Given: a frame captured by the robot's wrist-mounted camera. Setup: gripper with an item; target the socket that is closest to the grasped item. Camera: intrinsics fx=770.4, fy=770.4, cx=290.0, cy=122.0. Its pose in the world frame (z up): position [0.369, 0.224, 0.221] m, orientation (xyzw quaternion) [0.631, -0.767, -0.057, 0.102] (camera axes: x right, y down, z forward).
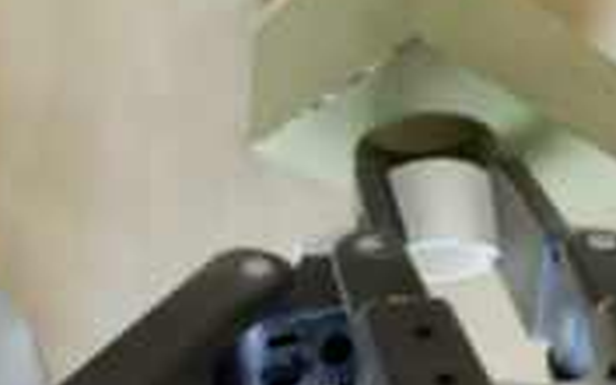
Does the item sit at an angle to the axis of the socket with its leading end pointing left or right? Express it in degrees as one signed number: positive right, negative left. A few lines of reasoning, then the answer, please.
Leading end at (429, 182)
10 mm back along its center line: (433, 224)
If it were straight, that would be at (433, 222)
The difference has a component of 0.3 px right
At about 4.65 px/mm, that's 0.3 / 4.65 = 0.1 mm
Its rear end leans asin(0.1 / 10) = 1° that way, so its leading end points left
=> -1
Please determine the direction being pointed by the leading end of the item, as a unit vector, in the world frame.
[0.73, -0.18, -0.66]
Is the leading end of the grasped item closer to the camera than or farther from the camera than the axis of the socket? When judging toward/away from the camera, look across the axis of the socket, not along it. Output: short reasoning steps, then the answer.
Leading end at (429, 182), socket at (425, 153)
Gap along the axis ≈ 3.2 mm
Pushed straight in, it lands at (427, 169)
Its miss has a component of 16.6 px farther from the camera
Scale that way ≈ 2.29 px/mm
Offset = 16.6 / 2.29 = 7.2 mm
=> farther
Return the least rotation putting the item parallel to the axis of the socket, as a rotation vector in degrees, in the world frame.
[0, 5, -2]
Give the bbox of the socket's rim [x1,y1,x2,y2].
[352, 111, 499, 188]
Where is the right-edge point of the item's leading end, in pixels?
(488, 176)
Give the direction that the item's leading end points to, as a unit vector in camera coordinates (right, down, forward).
[-0.02, -0.88, 0.48]
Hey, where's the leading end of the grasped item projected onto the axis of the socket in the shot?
(426, 165)
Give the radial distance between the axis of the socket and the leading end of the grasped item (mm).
7.3 mm
